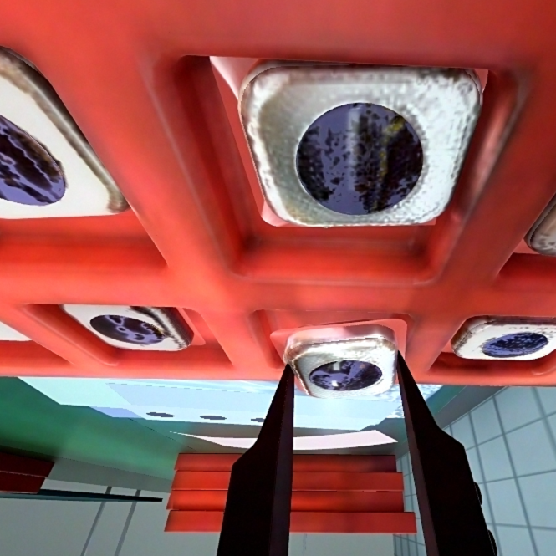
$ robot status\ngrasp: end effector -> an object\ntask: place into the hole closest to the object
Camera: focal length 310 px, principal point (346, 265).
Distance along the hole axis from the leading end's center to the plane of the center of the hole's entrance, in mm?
6 mm

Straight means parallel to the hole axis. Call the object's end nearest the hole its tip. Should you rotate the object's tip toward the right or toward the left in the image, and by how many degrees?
Toward the right, 3°

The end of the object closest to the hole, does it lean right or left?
It leans left.

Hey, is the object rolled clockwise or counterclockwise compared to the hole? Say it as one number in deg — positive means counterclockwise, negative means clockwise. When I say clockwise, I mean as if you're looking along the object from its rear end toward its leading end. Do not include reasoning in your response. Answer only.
9

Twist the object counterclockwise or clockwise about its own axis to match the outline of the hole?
Clockwise

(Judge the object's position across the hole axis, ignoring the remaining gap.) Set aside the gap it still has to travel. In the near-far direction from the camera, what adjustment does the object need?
Move it farther from the camera.

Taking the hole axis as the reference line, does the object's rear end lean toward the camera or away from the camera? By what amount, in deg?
5° toward

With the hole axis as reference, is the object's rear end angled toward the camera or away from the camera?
Toward

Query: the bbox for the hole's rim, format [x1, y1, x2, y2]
[246, 309, 418, 373]

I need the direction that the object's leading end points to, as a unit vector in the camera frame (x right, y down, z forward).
[-0.05, -0.73, 0.68]

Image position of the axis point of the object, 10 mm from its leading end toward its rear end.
(345, 376)

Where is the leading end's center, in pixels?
(344, 351)

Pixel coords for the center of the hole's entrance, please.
(332, 347)

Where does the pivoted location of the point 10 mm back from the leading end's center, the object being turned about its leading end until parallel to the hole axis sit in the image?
(344, 377)

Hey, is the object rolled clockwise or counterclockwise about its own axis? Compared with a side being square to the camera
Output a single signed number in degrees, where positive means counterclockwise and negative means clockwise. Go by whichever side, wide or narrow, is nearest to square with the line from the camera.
5

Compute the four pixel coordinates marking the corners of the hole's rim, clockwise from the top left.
(246, 309), (418, 314), (390, 373), (270, 370)
